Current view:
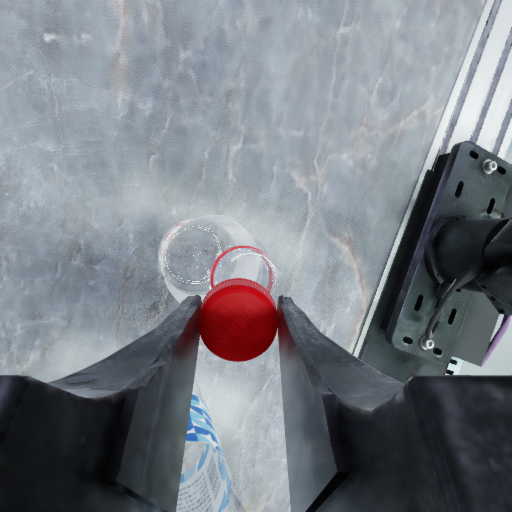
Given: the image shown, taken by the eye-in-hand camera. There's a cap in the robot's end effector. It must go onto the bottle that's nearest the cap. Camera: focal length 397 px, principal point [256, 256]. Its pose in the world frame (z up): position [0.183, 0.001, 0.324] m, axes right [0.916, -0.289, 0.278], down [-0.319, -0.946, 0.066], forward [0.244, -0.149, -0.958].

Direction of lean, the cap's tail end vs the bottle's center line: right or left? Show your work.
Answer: Leading end at [238, 315]
10 mm back along its center line: [238, 324]
If it were straight, that would be at [245, 321]
The difference has a component of 6.8 px left
At about 2.8 px/mm, that's 6.8 / 2.8 = 2.4 mm
Its tail end leans asin(2.4 / 10) = 14° that way, so its leading end points right
=> left
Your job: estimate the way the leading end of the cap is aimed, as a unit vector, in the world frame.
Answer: [0.25, 0.00, -0.97]
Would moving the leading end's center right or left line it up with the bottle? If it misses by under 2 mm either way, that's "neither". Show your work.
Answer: Leading end at [238, 315], bottle at [250, 281]
Gap along the axis ≈ 11.2 mm
Pushed straight on, it lands at [231, 309]
Its miss has a component of 18.8 px left
Scale that way ≈ 2.43 px/mm
Offset = 18.8 / 2.43 = 7.7 mm
=> right
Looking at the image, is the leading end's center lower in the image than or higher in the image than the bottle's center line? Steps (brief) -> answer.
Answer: Leading end at [238, 315], bottle at [250, 281]
Gap along the axis ≈ 11.2 mm
Pushed straight on, it lands at [231, 309]
Its miss has a component of 27.0 px down in the image
Scale that way ≈ 2.48 px/mm
Offset = 27.0 / 2.48 = 10.9 mm
=> lower
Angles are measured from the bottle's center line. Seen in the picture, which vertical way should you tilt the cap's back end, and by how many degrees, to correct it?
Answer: Up, 4°
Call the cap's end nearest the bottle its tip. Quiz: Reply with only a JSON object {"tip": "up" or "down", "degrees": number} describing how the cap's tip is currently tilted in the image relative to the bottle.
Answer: {"tip": "up", "degrees": 4}
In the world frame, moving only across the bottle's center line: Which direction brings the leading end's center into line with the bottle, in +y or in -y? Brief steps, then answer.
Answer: Move right ≈ 7.7 mm, along [0.95, -0.30, 0.00]
Move down in the image ≈ -10.9 mm, along [-0.30, -0.95, 0.00]
y: 7.7 × -0.3 + -10.9 × -0.95 = 8.0 mm
=> +y
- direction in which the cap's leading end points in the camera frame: [-0.04, -0.15, 0.99]
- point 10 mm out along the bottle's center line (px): [257, 285]
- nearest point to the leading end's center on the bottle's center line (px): [258, 285]
